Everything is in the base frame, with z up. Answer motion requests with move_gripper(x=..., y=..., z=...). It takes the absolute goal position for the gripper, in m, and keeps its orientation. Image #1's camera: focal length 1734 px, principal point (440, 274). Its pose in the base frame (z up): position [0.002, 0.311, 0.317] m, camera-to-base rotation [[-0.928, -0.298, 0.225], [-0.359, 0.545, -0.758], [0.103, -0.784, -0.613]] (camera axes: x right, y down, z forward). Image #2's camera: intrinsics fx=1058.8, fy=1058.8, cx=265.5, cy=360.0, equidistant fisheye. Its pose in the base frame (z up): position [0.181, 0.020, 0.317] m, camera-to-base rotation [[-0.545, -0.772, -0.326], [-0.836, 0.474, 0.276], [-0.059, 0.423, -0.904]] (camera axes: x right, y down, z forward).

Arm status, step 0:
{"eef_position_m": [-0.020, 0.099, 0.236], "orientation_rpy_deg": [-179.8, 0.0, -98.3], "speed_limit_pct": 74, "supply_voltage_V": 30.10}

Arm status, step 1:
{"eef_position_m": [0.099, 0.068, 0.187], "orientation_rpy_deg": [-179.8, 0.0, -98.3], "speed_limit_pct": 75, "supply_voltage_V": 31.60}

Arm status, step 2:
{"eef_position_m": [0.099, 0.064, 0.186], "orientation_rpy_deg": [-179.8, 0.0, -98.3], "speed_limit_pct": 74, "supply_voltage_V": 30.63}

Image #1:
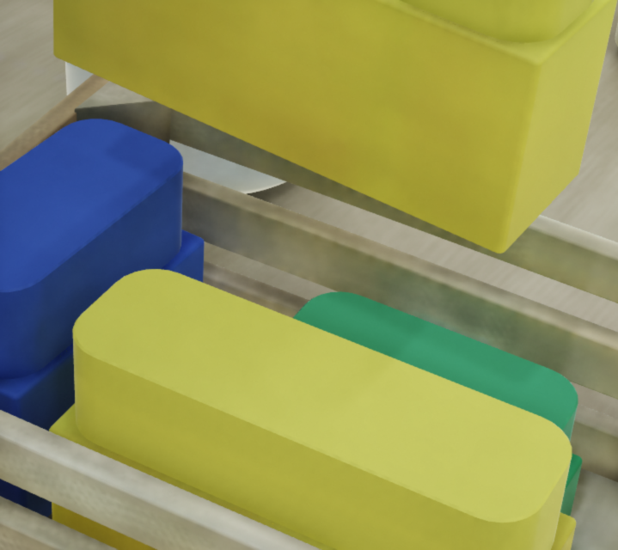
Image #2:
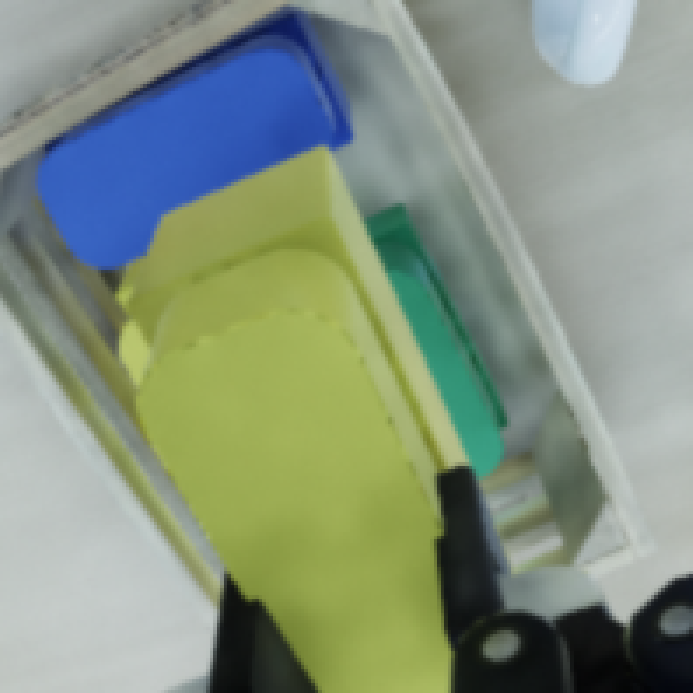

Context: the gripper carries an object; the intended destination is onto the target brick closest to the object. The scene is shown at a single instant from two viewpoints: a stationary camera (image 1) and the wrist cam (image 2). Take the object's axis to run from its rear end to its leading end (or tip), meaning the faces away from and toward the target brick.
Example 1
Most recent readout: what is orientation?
[-179.8, 0.0, -98.3]
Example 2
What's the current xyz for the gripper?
[0.099, 0.064, 0.186]
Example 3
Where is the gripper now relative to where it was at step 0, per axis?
[0.119, -0.035, -0.050]
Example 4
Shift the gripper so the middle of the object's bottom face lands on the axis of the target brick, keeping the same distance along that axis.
move_gripper(x=0.072, y=0.063, z=0.186)
